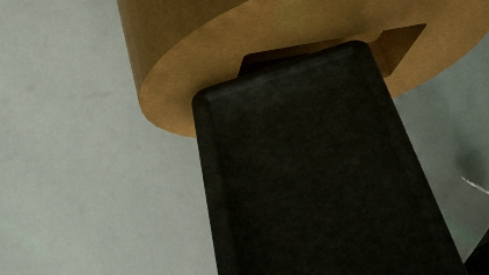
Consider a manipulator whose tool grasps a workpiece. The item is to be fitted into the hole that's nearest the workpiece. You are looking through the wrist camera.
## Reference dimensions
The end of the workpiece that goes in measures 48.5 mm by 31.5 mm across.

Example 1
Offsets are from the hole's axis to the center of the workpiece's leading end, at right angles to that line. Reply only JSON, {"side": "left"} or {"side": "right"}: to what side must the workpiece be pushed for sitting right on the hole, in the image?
{"side": "right"}

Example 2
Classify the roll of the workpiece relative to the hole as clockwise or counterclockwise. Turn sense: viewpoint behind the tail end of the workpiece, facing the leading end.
counterclockwise

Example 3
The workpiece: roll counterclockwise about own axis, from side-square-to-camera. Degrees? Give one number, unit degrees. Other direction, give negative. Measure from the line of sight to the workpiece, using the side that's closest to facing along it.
2

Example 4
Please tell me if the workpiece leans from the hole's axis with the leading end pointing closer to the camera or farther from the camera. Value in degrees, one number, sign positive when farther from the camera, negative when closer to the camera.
24

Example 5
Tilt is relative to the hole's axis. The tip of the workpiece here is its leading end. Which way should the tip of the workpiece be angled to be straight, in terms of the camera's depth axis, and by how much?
Toward the camera, 24°

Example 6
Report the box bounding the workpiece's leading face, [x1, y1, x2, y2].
[193, 35, 377, 160]

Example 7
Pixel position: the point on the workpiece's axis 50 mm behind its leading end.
[334, 255]

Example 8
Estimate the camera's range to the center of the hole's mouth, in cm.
21.1 cm

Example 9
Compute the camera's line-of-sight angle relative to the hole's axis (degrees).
69°

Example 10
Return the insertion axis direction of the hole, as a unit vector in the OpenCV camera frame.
[-0.27, -0.89, 0.38]

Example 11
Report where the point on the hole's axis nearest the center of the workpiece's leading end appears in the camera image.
[331, 89]

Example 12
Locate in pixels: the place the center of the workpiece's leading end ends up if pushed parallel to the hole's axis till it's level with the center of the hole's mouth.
[283, 78]
